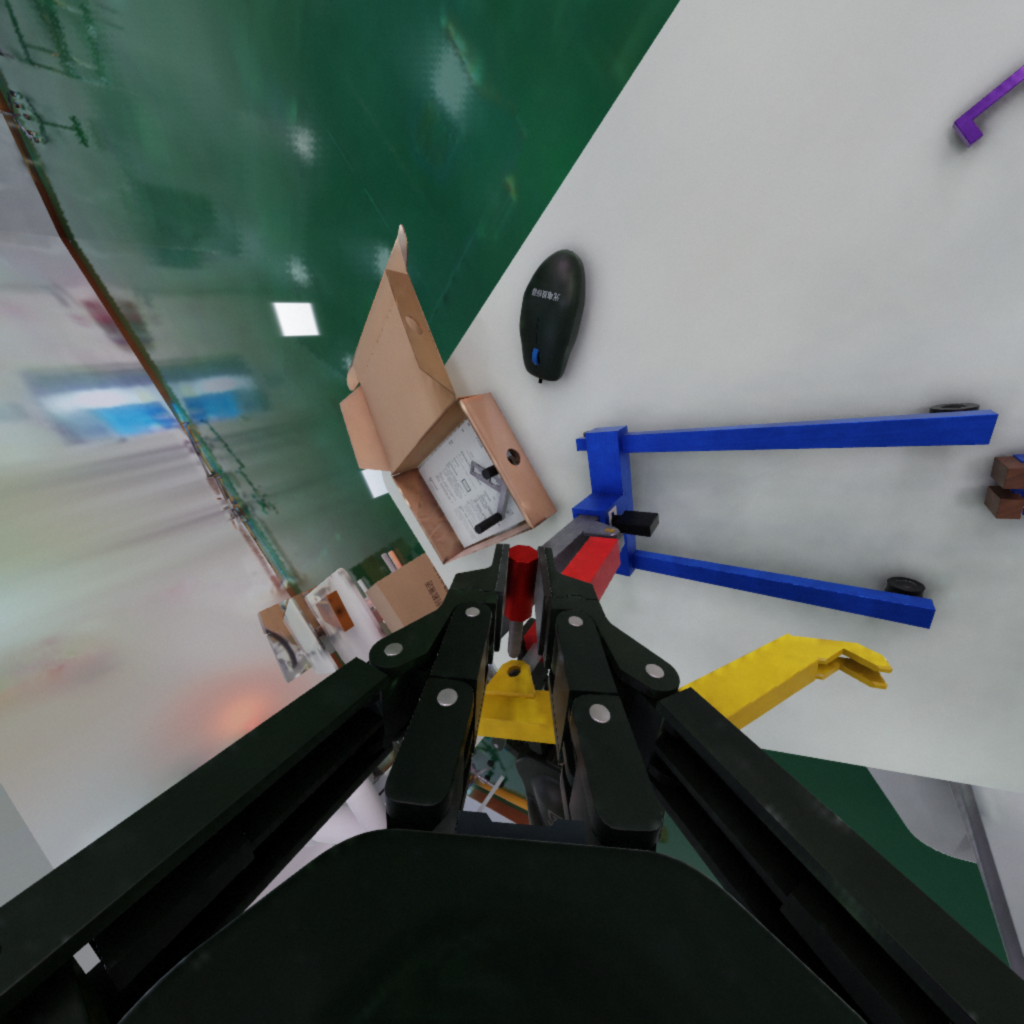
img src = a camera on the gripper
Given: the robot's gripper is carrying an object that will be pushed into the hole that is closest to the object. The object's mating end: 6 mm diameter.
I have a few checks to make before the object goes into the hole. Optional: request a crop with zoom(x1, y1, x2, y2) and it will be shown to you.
zoom(460, 590, 560, 690)
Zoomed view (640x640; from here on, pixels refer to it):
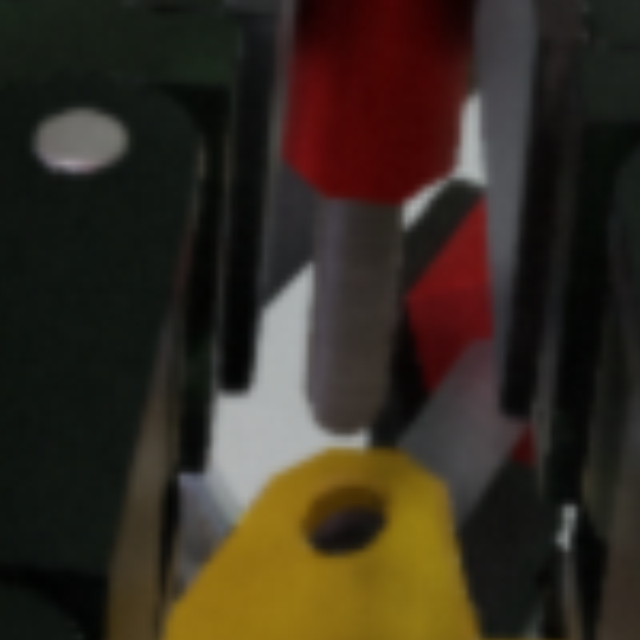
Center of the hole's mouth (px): (343, 514)
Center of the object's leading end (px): (343, 412)
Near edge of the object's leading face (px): (349, 443)
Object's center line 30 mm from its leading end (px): (372, 93)
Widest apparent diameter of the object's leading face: 74 px
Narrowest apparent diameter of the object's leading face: 61 px
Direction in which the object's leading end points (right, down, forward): [-0.06, 0.89, 0.44]
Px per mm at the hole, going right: 13.4
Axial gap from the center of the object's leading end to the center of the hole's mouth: 11.5 mm
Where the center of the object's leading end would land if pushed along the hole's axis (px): (371, 532)
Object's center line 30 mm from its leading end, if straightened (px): (262, 68)

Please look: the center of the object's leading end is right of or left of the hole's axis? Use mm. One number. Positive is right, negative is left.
1.7

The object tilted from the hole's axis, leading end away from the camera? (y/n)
Yes

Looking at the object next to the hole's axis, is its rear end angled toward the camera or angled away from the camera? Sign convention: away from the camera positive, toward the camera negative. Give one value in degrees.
-9

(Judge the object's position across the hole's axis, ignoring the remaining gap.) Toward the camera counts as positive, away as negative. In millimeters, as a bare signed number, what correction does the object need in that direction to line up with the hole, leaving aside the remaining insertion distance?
-2.4
